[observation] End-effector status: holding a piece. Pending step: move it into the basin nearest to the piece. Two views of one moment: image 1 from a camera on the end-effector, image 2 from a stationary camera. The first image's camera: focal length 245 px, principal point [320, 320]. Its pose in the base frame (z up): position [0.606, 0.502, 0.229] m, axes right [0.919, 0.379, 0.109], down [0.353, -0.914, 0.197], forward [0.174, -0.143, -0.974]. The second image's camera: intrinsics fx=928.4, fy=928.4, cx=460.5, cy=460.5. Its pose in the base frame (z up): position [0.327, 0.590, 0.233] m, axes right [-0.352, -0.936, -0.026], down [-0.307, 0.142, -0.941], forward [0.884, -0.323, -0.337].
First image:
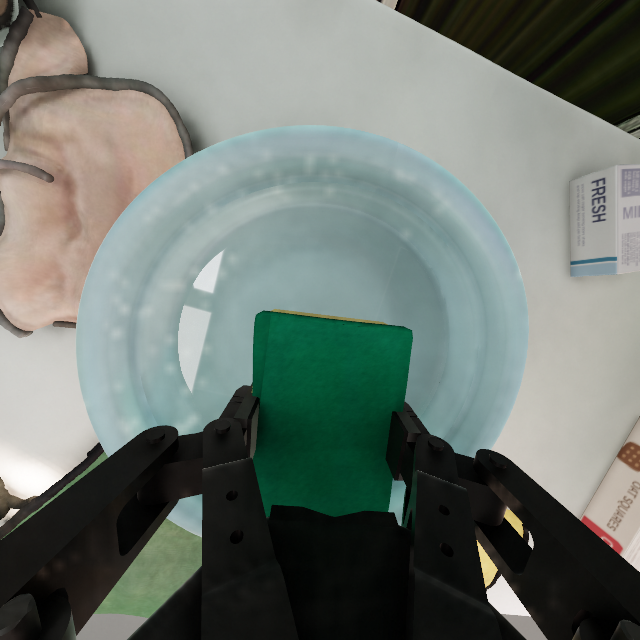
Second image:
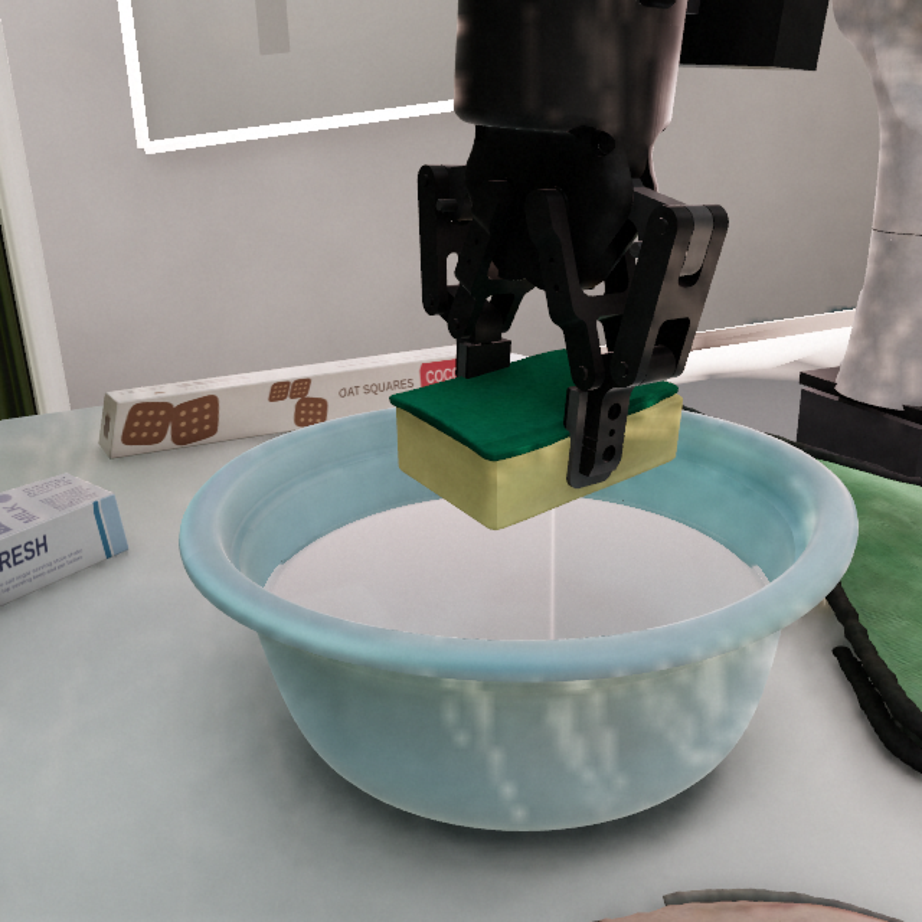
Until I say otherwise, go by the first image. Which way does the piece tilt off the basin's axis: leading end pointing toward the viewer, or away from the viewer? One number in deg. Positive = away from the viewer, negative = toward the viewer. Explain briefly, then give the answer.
If it were straight, the piece would be seen about 30° from end-on
It's seen about 26° from end-on
Its tail end leans 30 - 26 = 4° toward the viewer, so its leading end points away from the viewer
Answer: 4
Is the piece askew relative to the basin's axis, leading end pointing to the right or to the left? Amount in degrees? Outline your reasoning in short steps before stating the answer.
Leading end at [321, 399]
30 mm back along its center line: [322, 430]
If it were straight, that would be at [328, 434]
The difference has a component of 5.1 px to the left
At about 2.3 px/mm, that's 5.1 / 2.3 = 2.2 mm
Its tail end leans asin(2.2 / 30) = 4° that way, so its leading end points to the right
Answer: Right, 4°
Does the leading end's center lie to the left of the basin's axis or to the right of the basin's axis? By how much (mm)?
Left, 4.7 mm
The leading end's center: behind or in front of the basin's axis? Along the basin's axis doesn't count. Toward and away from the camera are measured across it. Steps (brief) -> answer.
The first image: leading end at [321, 399], basin at [320, 364]
The second image: leading end at [535, 464], basin at [513, 527]
Let g be the gap along the axis, d the offset away from the first image's camera, and s the offset to the right in the first image
s ≈ -4.7 mm
In the first image it looks 18.4 mm out along the axis: 0.38 g + 0.92 d + 0.04 s = 18.4
In the second image it looks 25.3 mm out along the axis: 0.91 g + 0.35 d + 0.21 s = 25.3
Solving: g = 25.1 mm, d = 9.8 mm
Answer: Behind
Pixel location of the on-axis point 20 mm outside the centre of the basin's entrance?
[324, 377]
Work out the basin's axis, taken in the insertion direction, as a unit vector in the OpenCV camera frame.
[-0.11, -0.20, 0.97]
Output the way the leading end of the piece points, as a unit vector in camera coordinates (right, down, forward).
[-0.02, -0.14, 0.99]
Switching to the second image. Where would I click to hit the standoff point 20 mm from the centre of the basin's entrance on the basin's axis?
[513, 481]
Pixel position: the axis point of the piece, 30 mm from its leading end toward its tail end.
[537, 395]
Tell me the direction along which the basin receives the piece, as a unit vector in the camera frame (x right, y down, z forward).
[0.03, 0.94, 0.34]
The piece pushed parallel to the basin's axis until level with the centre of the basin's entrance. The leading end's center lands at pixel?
[535, 522]
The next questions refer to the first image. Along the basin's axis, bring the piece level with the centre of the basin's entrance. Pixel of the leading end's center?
[316, 379]
